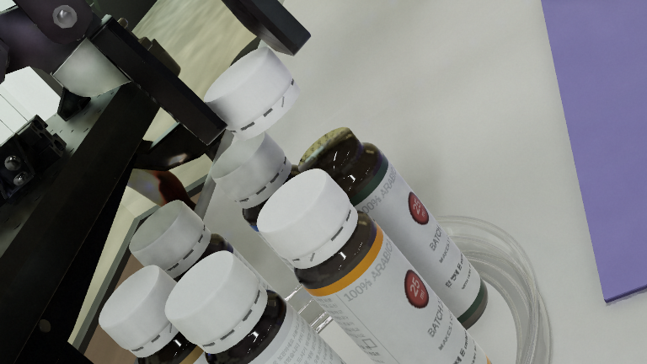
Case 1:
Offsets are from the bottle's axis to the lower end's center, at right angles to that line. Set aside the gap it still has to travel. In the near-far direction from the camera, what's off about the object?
It's too near the camera.
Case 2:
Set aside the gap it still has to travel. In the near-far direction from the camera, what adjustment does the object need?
Move it farther from the camera.
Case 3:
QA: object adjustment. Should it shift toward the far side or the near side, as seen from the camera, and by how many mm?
Far side, 8 mm
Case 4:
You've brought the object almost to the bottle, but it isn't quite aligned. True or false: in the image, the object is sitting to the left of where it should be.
True
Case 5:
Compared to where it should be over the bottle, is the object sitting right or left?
left
